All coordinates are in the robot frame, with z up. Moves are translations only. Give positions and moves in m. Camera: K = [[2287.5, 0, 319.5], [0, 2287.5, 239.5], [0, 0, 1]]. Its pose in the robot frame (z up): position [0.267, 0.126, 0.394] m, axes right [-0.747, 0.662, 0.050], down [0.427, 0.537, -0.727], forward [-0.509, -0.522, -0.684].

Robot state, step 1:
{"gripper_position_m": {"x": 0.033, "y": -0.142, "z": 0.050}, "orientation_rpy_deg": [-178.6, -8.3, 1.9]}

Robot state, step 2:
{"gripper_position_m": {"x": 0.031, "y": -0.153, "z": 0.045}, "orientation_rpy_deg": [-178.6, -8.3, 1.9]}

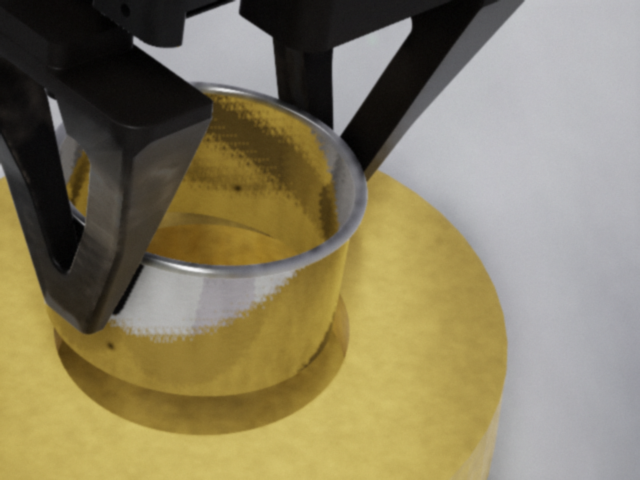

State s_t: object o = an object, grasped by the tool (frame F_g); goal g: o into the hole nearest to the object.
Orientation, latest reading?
[-178.6, -8.3, 1.9]

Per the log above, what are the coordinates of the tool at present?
{"x": 0.031, "y": -0.153, "z": 0.045}

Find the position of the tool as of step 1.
{"x": 0.033, "y": -0.142, "z": 0.050}
